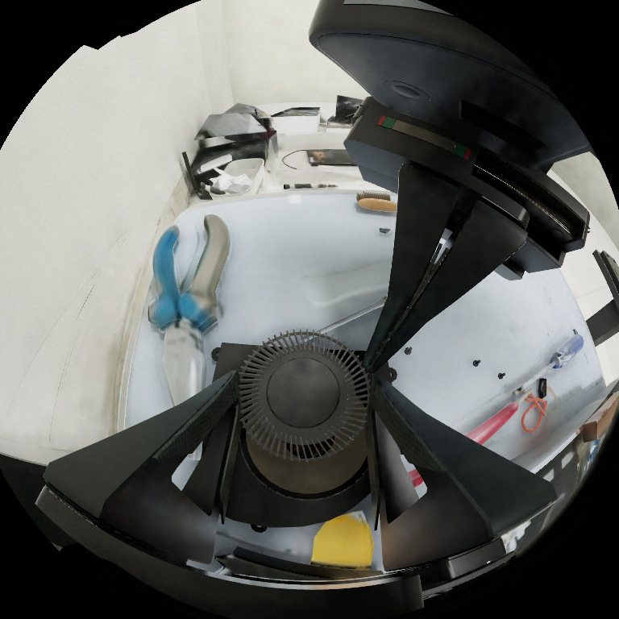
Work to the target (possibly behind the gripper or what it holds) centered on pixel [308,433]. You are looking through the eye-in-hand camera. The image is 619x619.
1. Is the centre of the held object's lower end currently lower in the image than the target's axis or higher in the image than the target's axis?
Higher
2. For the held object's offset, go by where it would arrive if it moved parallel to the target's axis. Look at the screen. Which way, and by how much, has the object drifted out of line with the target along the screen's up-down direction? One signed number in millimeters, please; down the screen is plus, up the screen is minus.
-17.5 mm
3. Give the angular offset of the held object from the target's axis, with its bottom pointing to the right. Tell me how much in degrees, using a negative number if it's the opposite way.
0
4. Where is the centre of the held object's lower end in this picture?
[303, 393]
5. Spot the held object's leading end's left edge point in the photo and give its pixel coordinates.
[237, 391]
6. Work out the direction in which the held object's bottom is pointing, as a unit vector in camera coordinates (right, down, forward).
[-0.01, 0.50, 0.87]
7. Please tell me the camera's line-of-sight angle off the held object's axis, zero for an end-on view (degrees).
10
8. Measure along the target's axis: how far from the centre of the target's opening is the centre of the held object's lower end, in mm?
Hard to tell when looking along the axis: about 0 to 12 mm. A look from the side would help.
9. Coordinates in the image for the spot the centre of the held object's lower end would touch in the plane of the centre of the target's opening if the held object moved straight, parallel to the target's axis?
[303, 394]
